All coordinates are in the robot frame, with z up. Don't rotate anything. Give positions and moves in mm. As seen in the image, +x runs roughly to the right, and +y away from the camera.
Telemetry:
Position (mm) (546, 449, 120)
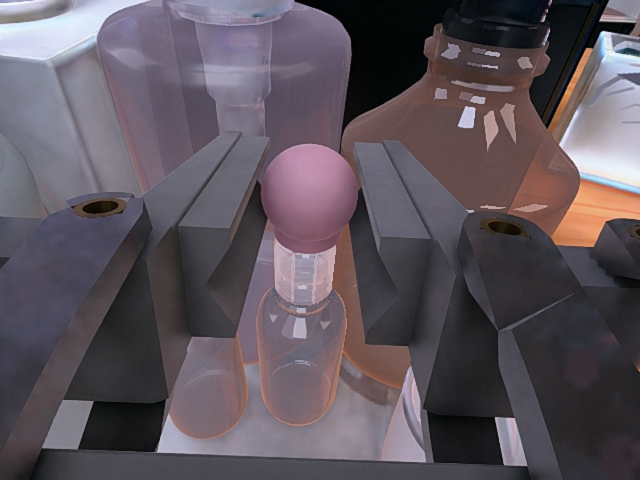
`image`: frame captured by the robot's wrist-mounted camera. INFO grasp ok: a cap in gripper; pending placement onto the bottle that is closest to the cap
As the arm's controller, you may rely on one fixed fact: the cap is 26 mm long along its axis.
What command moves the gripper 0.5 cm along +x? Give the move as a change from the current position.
(5, 0, 0)

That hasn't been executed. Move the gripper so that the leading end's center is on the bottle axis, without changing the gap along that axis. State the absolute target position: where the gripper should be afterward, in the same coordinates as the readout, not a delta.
(546, 449, 120)
